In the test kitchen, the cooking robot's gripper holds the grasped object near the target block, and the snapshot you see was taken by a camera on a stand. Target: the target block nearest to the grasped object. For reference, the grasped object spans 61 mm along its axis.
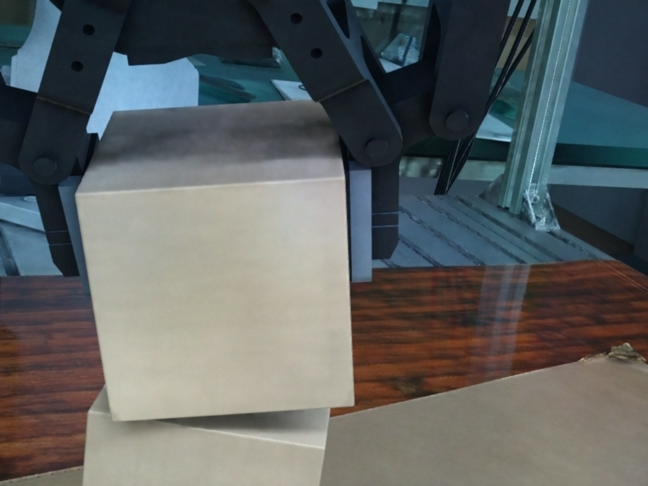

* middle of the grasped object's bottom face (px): [237, 353]
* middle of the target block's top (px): [224, 379]
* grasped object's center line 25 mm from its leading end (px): [229, 270]
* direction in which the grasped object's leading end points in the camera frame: [0.05, 0.90, 0.43]
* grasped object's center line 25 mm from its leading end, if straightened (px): [248, 266]
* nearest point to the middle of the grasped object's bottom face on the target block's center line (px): [228, 344]
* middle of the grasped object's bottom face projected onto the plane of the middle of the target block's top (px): [233, 389]
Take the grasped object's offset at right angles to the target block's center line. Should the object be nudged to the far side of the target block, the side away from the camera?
Yes
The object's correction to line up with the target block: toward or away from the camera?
Away
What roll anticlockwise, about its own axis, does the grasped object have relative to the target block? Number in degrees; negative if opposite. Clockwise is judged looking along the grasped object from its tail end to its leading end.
6.5
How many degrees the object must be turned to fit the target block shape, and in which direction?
6.5° clockwise
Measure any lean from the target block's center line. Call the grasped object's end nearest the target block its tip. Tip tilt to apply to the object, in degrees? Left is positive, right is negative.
+10.9°
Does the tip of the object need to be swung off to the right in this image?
No.
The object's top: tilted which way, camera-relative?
Toward the camera.
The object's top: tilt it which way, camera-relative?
Away from the camera.
